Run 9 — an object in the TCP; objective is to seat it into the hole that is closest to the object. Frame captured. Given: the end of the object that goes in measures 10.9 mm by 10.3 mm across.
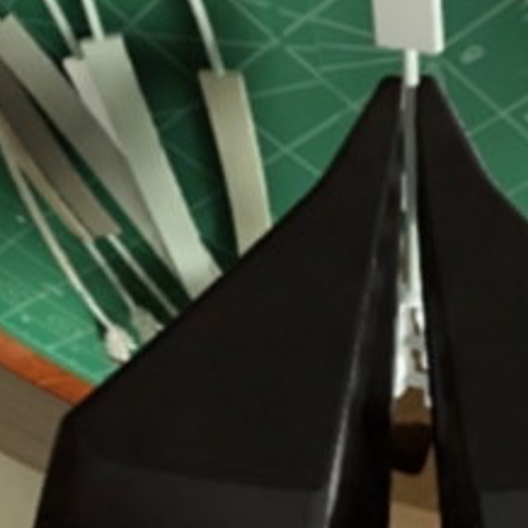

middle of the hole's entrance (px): (401, 444)
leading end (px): (421, 391)
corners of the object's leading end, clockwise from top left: (405, 371), (451, 384), (437, 412), (389, 399)
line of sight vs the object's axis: 36°
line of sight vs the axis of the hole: 20°
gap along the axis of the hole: 0.017 m
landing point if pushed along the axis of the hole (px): (424, 420)
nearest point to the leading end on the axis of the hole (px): (395, 418)

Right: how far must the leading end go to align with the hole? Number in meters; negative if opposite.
-0.006

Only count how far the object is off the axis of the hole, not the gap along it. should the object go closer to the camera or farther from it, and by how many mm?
closer to the camera, 5 mm

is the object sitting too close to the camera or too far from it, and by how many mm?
too far from the camera, 5 mm

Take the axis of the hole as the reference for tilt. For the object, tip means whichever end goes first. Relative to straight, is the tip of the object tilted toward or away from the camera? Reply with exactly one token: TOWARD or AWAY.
TOWARD

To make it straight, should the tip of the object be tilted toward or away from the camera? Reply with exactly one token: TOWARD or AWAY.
AWAY

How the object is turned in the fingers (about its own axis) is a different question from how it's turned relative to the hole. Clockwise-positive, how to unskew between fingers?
-23°

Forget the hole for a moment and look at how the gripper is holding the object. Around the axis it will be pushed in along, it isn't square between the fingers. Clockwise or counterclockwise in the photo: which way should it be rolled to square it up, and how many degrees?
counterclockwise, 23 degrees
